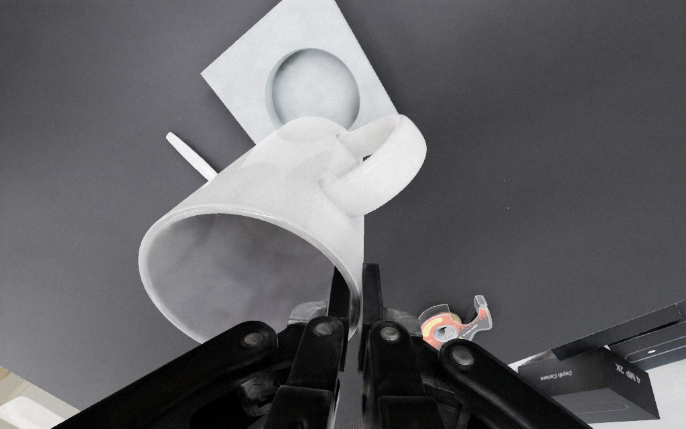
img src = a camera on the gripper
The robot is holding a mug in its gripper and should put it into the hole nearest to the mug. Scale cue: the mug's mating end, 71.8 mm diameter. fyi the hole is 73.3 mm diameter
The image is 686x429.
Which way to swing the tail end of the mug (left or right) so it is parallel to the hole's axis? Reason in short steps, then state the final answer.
Leading end at [316, 163]
50 mm back along its center line: [299, 198]
If it were straight, that would be at [302, 191]
The difference has a component of 4.3 px left
At about 1.69 px/mm, that's 4.3 / 1.69 = 2.5 mm
Its tail end leans asin(2.5 / 50) = 3° that way, so its leading end points right
Answer: Right

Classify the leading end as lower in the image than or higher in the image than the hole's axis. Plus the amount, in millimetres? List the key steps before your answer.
Leading end at [316, 163], hole at [311, 102]
Gap along the axis ≈ 33.8 mm
Pushed straight in, it lands at [322, 150]
Its miss has a component of 48.1 px toward the bottom of the picture
Scale that way ≈ 1.28 px/mm
Offset = 48.1 / 1.28 = 37.6 mm
Answer: Lower, 37.6 mm

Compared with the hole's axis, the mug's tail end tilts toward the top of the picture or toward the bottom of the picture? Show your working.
Leading end at [316, 163]
50 mm back along its center line: [299, 198]
If it were straight, that would be at [302, 191]
The difference has a component of 7.0 px toward the bottom of the picture
At about 1.56 px/mm, that's 7.0 / 1.56 = 4.5 mm
Its tail end leans asin(4.5 / 50) = 5° that way, so its leading end points toward the top of the picture
Answer: Down

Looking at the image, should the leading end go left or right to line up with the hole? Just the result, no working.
Left
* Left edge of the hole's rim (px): [265, 101]
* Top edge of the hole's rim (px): [309, 47]
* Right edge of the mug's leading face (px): [363, 165]
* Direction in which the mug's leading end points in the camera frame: [0.13, -0.54, 0.83]
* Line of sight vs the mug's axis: 27°
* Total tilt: 6°
